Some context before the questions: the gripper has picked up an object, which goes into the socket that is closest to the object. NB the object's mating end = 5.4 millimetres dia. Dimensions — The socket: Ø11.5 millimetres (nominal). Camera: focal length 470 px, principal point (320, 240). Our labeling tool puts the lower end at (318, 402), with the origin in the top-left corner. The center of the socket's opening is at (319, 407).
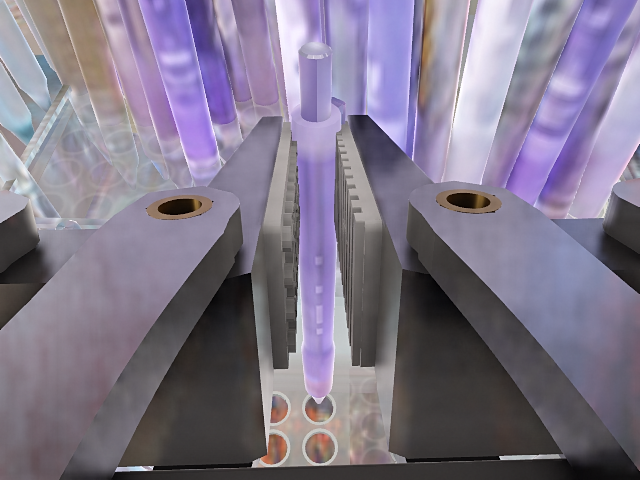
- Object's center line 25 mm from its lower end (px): (318, 373)
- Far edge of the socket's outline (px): (319, 392)
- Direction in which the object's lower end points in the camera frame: [0.00, 0.68, 0.74]
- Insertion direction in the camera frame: [-0.01, 0.59, 0.81]
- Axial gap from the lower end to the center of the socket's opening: 1.1 mm
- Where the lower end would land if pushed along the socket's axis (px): (318, 403)

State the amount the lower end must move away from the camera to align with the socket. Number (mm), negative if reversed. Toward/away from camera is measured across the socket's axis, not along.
-1.5

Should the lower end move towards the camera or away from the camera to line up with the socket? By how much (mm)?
Towards, 1.5 mm

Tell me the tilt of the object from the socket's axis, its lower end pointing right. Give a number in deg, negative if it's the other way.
1

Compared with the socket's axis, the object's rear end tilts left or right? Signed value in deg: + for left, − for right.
1

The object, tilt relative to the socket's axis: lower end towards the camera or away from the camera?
Towards
